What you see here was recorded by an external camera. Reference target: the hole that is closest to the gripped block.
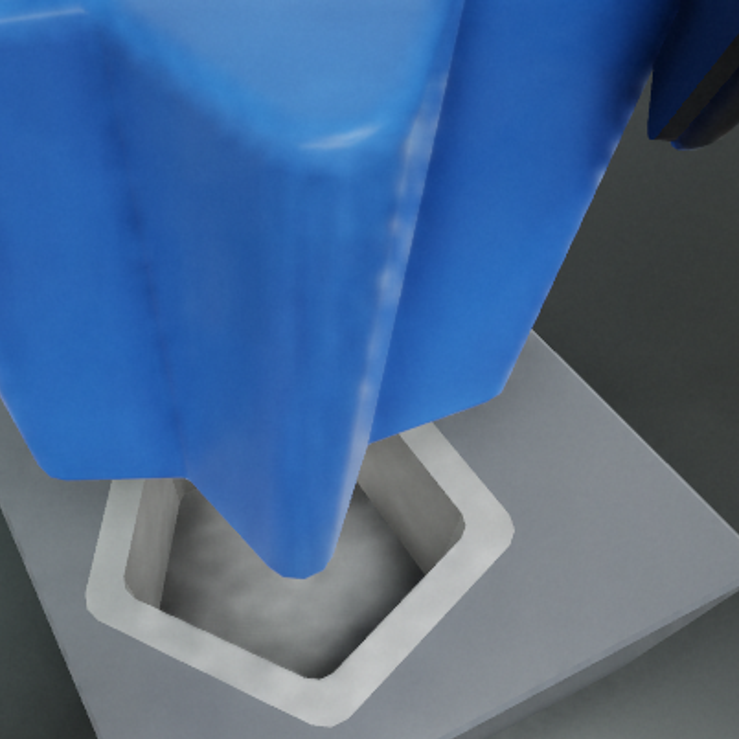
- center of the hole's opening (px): [280, 510]
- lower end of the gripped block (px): [253, 368]
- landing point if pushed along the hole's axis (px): [265, 509]
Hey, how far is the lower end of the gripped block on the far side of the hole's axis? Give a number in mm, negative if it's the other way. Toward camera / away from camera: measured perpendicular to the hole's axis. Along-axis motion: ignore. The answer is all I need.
+0.2
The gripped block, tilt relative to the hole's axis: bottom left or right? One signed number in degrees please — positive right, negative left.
-2
